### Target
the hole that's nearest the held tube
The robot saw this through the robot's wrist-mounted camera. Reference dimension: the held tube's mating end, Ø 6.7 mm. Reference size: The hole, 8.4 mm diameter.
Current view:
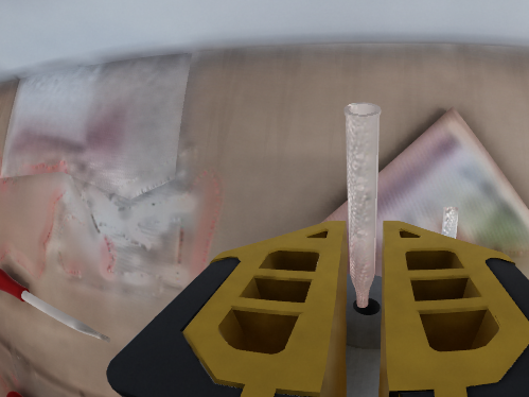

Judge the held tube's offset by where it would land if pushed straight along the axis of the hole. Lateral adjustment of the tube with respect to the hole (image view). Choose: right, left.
Right
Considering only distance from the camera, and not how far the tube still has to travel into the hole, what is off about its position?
It is too close to the camera
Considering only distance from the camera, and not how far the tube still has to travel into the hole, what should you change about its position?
Move it farther from the camera
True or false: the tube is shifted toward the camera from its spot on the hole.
True
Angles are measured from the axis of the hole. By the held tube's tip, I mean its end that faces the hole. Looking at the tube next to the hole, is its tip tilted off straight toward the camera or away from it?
Its tip is tilted off away from the camera.
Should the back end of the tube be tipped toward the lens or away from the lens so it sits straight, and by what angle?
Away from the lens, 14°
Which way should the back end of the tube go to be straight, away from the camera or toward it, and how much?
Away from the camera, 14 degrees.
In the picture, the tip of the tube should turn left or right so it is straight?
left
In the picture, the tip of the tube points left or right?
right
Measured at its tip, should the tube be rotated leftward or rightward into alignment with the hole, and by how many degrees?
Leftward, 5°
